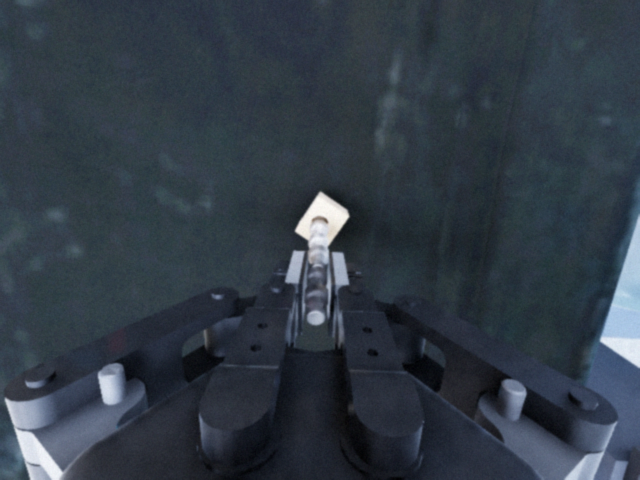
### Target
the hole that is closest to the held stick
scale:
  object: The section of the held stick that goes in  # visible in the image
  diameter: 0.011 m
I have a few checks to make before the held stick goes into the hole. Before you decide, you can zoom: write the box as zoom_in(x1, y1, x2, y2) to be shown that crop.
zoom_in(270, 180, 370, 280)
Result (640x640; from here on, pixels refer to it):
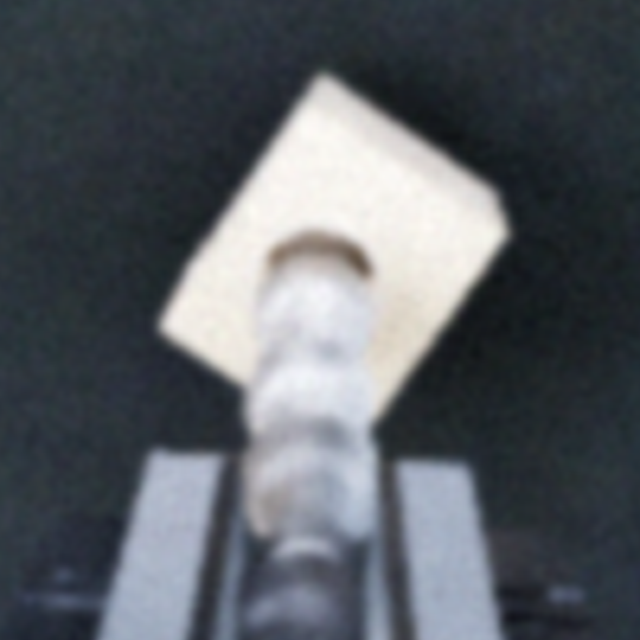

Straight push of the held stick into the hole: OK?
No. Tilt the held stick's rear end 15° toward the top of the picture, pivoting on its leading end. Shift the held stick 0.5 mm toward the top of the picture. Then guide it straight in.
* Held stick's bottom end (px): [314, 306]
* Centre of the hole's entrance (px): [316, 291]
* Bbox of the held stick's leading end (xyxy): [255, 253, 373, 358]
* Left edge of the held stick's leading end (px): [255, 306]
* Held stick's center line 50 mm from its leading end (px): [301, 615]
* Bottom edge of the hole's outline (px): [316, 352]
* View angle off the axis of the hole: 11°
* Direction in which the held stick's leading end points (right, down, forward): [0.02, -0.48, 0.88]

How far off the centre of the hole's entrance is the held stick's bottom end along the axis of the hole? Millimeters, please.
Can't tell exactly when looking along the axis: probably 0 to 8 mm. A look from the side would help.
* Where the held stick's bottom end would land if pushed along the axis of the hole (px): [316, 297]
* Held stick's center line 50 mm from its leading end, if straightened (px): [292, 449]
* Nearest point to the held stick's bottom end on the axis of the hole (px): [314, 301]
